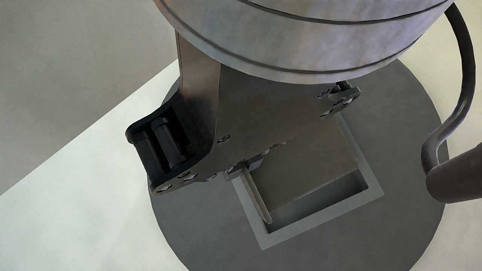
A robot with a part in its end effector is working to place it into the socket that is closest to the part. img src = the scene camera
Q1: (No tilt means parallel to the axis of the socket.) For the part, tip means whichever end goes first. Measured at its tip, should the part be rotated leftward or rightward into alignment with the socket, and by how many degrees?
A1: Rightward, 11°
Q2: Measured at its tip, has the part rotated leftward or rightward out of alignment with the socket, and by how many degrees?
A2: Leftward, 11°
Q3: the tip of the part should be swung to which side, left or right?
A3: right
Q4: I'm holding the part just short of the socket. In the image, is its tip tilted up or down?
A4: Up
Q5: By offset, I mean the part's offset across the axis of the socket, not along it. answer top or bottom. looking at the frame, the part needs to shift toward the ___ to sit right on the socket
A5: bottom
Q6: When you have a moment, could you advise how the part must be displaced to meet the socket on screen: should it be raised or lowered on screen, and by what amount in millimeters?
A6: Lowered, 7.9 mm
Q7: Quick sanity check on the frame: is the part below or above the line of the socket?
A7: Above
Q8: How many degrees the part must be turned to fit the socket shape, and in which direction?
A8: 2° clockwise
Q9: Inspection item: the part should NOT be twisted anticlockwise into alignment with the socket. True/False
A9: True
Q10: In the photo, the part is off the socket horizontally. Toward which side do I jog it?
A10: The right side
